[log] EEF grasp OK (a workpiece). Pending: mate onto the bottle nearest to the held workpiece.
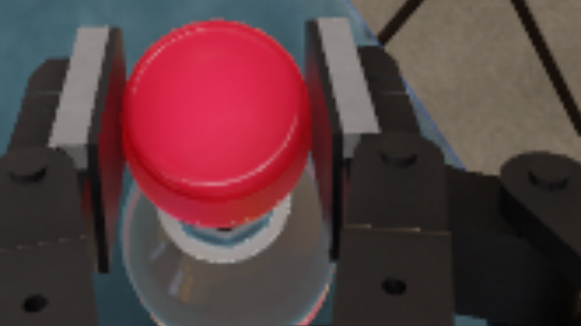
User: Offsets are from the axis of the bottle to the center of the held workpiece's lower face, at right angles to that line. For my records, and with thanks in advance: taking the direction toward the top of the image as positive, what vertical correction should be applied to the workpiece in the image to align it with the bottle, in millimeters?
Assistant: +4 mm

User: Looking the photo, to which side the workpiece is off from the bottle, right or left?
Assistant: Right

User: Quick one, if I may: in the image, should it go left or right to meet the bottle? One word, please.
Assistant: left

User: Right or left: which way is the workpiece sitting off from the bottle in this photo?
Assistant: right
